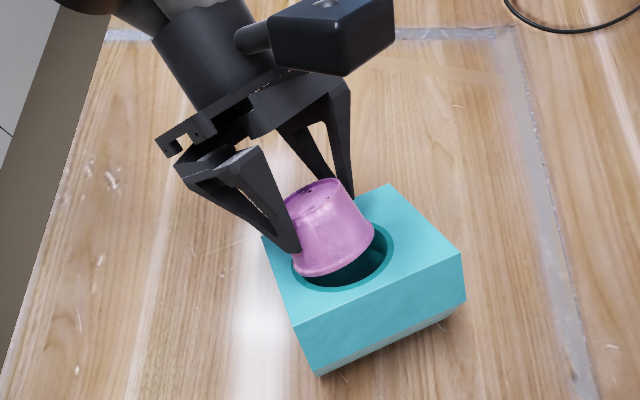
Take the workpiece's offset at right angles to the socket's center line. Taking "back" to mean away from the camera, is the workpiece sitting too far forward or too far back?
too far forward
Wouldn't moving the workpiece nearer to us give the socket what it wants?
No
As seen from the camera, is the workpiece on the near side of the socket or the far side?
near
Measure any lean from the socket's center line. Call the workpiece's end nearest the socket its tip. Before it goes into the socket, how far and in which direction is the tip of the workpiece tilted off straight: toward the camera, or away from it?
11° toward the camera
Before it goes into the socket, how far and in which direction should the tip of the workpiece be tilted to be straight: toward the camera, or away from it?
11° away from the camera
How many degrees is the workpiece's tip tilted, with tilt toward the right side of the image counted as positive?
11°
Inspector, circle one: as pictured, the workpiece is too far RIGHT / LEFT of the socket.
Left
